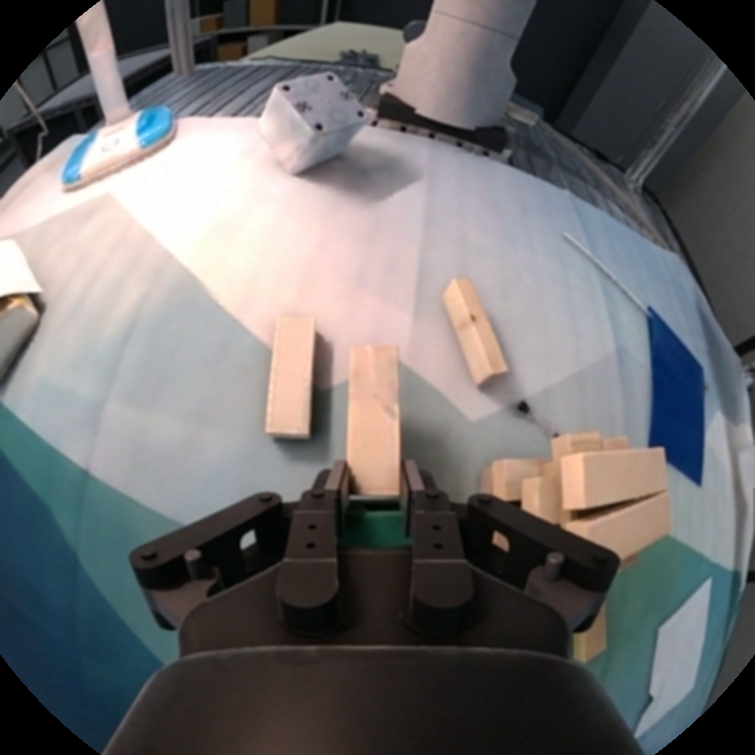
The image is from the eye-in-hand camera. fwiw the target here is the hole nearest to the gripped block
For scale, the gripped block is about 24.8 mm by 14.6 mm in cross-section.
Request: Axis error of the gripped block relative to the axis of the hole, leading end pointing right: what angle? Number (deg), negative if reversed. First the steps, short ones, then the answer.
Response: Leading end at [374, 495]
50 mm back along its center line: [375, 395]
If it were straight, that would be at [376, 391]
The difference has a component of 1.9 px left
At about 2.02 px/mm, that's 1.9 / 2.02 = 0.9 mm
Its back end leans asin(0.9 / 50) = 1° that way, so its leading end points right
Final answer: 1
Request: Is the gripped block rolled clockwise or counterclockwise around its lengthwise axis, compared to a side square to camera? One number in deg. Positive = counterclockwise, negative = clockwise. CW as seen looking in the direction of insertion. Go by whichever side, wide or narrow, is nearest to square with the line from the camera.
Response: -5
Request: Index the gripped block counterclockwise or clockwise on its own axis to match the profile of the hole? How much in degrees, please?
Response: Counterclockwise, 13°
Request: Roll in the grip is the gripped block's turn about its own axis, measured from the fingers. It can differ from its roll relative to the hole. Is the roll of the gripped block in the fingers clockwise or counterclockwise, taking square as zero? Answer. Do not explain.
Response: Clockwise
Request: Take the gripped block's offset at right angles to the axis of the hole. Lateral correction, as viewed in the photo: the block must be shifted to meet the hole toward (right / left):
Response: Right
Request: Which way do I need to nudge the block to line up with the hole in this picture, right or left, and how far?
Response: Right, 8.8 mm
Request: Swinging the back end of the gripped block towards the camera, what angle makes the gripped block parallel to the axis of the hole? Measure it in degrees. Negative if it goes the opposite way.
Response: 11
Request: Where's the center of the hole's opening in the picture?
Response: [392, 506]
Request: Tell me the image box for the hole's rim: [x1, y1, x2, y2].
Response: [363, 502, 423, 511]
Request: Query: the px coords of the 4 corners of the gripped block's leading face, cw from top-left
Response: [345, 495], [350, 495], [400, 495], [400, 495]
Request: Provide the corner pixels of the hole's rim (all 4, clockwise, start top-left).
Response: [363, 503], [414, 502], [423, 509], [367, 511]
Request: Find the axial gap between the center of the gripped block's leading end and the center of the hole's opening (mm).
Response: 4.7 mm
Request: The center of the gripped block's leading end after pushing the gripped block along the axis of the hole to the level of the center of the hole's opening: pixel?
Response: [374, 505]
